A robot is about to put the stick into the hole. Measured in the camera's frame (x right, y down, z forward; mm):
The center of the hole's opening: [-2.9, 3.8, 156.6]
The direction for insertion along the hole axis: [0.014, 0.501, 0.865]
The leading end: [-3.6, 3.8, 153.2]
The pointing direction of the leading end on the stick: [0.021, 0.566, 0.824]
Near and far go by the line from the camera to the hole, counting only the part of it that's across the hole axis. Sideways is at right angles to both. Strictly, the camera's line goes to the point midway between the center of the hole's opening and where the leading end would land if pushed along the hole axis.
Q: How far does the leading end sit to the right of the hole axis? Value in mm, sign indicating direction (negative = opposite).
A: -1

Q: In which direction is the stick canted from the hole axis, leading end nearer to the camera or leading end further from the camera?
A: Nearer

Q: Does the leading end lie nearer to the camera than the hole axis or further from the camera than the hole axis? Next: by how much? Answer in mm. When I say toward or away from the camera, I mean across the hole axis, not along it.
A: Nearer, 2 mm

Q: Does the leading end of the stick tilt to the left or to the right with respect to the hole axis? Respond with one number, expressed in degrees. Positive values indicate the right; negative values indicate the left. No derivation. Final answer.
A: 0
